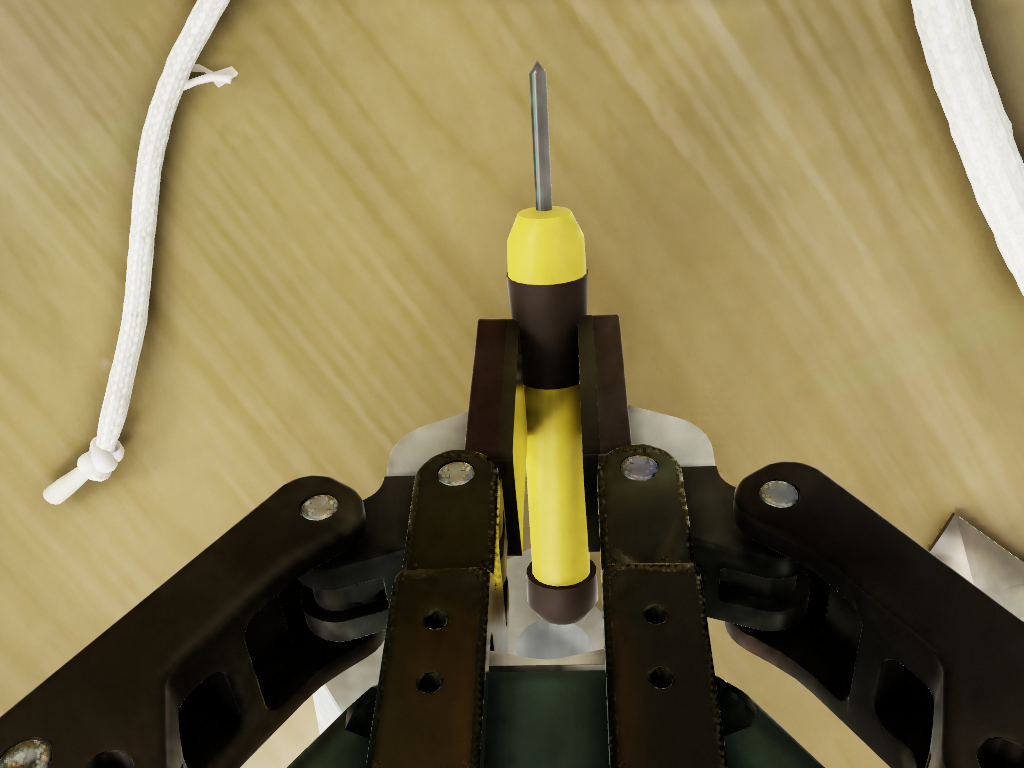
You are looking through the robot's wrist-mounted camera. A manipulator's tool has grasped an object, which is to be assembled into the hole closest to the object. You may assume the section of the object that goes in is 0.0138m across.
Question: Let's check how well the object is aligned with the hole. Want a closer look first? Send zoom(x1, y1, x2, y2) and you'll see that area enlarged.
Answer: zoom(350, 388, 730, 768)
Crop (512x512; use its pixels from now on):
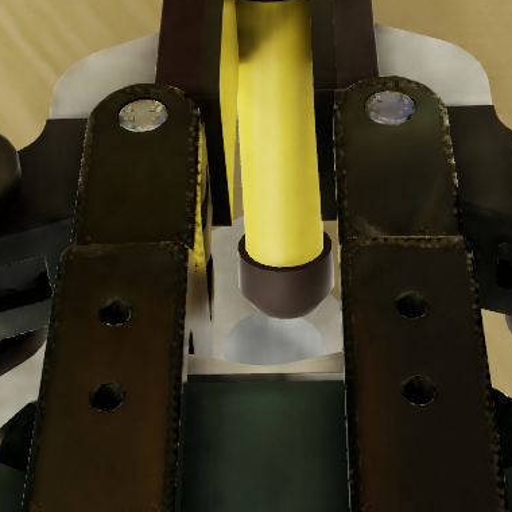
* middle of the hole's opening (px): (274, 350)
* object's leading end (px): (287, 299)
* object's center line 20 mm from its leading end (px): (281, 179)
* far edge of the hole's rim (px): (276, 310)
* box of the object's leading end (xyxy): [246, 276, 328, 323]
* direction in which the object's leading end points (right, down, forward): [0.06, 0.92, 0.38]
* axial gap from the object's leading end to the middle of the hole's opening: 9 mm
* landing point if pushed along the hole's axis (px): (285, 339)
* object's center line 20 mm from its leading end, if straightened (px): (291, 203)
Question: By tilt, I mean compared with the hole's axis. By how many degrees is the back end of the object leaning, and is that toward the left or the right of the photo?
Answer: 4°, toward the left.
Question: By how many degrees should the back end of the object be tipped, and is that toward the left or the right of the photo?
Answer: 4°, toward the right.
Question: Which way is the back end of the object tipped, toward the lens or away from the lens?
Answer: Away from the lens
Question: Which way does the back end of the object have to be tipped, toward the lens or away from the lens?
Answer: Toward the lens
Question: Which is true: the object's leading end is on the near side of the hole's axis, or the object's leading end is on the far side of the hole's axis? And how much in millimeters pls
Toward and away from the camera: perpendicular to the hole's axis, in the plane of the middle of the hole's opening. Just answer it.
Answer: far side, 2 mm
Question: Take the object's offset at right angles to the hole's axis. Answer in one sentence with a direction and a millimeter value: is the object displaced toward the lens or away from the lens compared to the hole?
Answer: It is displaced 2 mm away from the lens.
